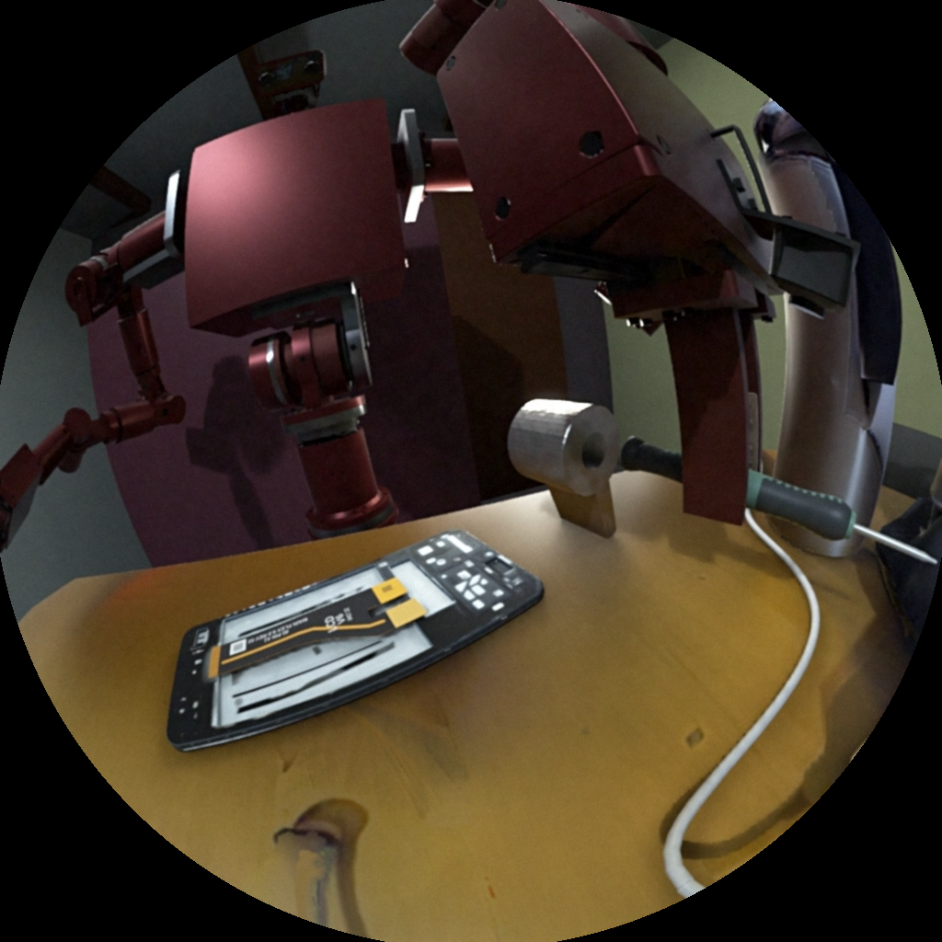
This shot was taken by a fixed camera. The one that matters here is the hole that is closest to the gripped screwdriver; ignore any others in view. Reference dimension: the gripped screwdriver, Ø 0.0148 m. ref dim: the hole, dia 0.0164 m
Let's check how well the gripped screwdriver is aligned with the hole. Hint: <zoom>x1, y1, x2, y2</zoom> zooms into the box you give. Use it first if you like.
<zoom>550, 390, 690, 530</zoom>
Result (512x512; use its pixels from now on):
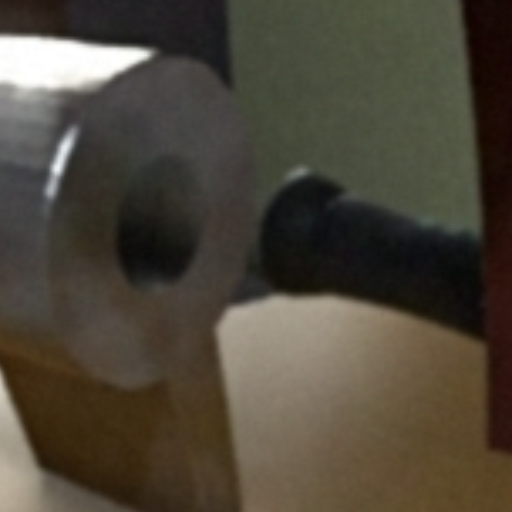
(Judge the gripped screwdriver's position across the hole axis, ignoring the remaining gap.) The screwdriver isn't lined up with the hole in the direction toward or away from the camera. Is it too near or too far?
Too far
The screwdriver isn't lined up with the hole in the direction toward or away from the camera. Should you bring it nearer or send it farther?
Nearer
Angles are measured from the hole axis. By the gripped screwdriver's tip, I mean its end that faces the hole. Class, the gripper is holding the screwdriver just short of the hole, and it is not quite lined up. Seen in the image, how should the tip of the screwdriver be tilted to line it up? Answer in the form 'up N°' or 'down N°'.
down 3°
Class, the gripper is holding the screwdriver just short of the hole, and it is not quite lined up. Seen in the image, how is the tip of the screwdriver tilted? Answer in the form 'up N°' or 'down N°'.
up 3°
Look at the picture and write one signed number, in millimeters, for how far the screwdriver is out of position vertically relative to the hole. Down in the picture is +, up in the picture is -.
-3 mm
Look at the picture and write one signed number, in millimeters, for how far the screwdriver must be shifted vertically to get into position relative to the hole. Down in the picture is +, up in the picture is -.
+3 mm
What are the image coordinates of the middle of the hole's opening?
(162, 225)
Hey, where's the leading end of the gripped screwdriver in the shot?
(280, 228)
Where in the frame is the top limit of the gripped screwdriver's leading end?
(293, 171)
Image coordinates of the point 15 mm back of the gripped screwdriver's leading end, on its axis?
(388, 259)
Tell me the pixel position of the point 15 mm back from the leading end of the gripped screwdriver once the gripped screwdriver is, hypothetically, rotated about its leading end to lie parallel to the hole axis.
(388, 253)
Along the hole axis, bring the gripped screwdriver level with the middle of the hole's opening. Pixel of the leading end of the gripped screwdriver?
(218, 214)
